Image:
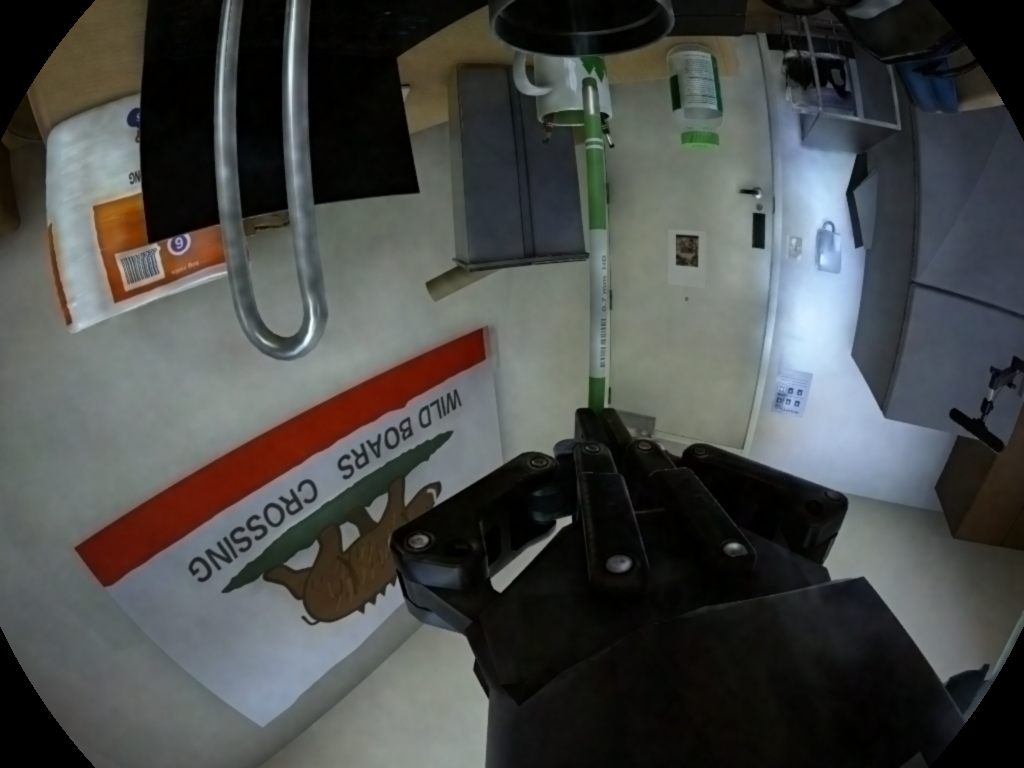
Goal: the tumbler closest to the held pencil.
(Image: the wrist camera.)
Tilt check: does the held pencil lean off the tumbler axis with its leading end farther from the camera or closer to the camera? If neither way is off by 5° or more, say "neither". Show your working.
If it were straight, the held pencil would be seen about 70° from end-on
It's seen about 61° from end-on
Its tail end leans 70 - 61 = 9° closer to the camera, so its leading end points farther from the camera
Final answer: farther
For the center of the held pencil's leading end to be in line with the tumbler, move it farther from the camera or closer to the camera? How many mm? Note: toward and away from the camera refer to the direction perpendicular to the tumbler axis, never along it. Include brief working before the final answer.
Leading end at x=589, y=79, tumbler at x=582, y=26
Gap along the axis ≈ 28.0 mm
Pushed straight in, it lands at x=582, y=25
Its miss has a component of 1.4 px closer to the camera
Scale that way ≈ 0.94 px/mm
Offset = 1.4 / 0.94 = 1.5 mm
Final answer: 1.5 mm farther
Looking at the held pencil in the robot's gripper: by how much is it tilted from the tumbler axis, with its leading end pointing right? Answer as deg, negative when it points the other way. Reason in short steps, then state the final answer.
Leading end at x=589, y=79
50 mm back along its center line: x=596, y=186
If it were straight, that would be at x=597, y=189
The difference has a component of 1.5 px left
At about 2.44 px/mm, that's 1.5 / 2.44 = 0.6 mm
Its tail end leans asin(0.6 / 50) = 1° that way, so its leading end points right
Final answer: 1
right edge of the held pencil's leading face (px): x=596, y=79
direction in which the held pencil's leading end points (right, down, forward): [-0.03, -0.96, -0.27]
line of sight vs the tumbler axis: 63°
